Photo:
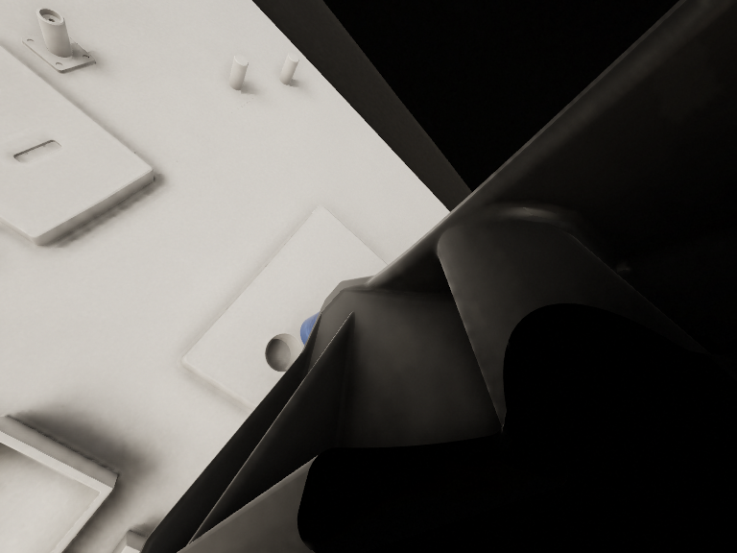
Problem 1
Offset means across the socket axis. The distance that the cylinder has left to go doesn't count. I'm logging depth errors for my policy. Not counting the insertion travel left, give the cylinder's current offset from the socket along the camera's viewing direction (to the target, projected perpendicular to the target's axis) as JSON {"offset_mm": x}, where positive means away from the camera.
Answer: {"offset_mm": 11.3}

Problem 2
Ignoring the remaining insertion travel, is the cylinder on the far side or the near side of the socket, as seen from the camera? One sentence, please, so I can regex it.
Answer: It is on the far side.

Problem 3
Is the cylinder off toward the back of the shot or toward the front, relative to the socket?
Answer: Toward the back

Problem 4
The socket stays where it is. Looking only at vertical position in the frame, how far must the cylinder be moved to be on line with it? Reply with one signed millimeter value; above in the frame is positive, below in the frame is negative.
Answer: -2.3 mm

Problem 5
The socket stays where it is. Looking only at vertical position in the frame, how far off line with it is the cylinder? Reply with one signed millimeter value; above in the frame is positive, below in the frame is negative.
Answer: +2.3 mm
